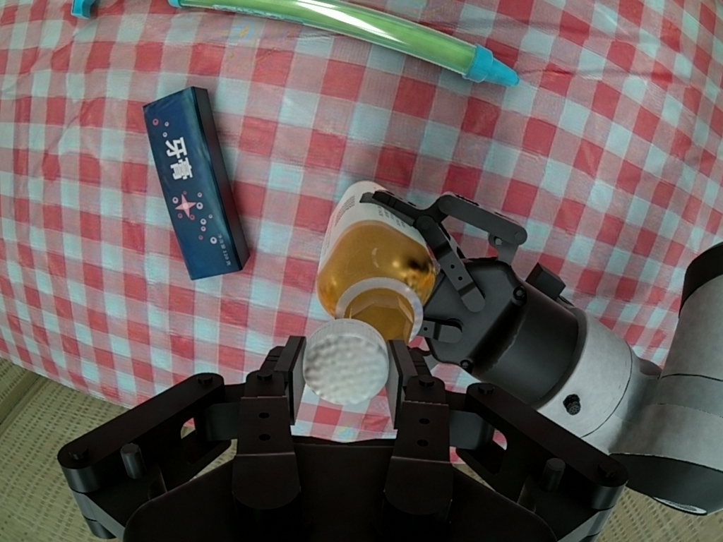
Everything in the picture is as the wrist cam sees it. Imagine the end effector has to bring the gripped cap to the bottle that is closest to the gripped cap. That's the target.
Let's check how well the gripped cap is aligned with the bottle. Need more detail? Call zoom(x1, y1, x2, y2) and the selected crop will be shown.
zoom(230, 210, 470, 450)
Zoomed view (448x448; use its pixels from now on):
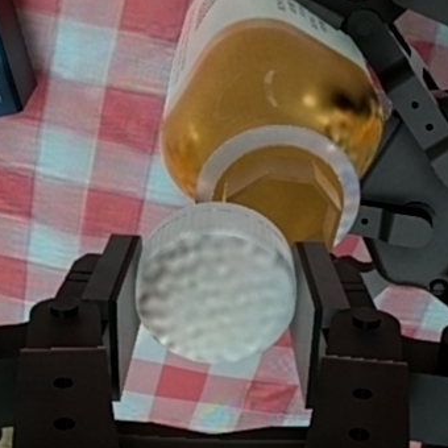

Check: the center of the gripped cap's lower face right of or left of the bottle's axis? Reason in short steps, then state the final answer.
Leading end at (216, 271), bottle at (280, 226)
Gap along the axis ≈ 10.6 mm
Pushed straight on, it lands at (217, 244)
Its miss has a component of 63.1 px left
Scale that way ≈ 4.14 px/mm
Offset = 63.1 / 4.14 = 15.2 mm
=> left

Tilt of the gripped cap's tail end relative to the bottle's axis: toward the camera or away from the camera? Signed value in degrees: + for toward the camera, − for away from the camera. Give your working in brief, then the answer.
Leading end at (216, 271)
10 mm back along its center line: (215, 294)
If it were straight, that would be at (215, 298)
The difference has a component of 4.6 px toward the camera
At about 3.48 px/mm, that's 4.6 / 3.48 = 1.3 mm
Its tail end leans asin(1.3 / 10) = 7° that way, so its leading end points away from the camera
=> 7

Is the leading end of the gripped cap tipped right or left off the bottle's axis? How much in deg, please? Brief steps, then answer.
Leading end at (216, 271)
10 mm back along its center line: (215, 294)
If it were straight, that would be at (215, 298)
The difference has a component of 0.5 px right
At about 4.56 px/mm, that's 0.5 / 4.56 = 0.1 mm
Its tail end leans asin(0.1 / 10) = 1° that way, so its leading end points left
=> 1° left

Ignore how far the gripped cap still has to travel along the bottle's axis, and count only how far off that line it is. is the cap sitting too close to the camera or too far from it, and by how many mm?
too far from the camera, 4.9 mm

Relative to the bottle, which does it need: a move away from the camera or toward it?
toward
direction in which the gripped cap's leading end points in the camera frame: [-0.02, -0.30, 0.95]
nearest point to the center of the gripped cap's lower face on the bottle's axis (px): (282, 252)
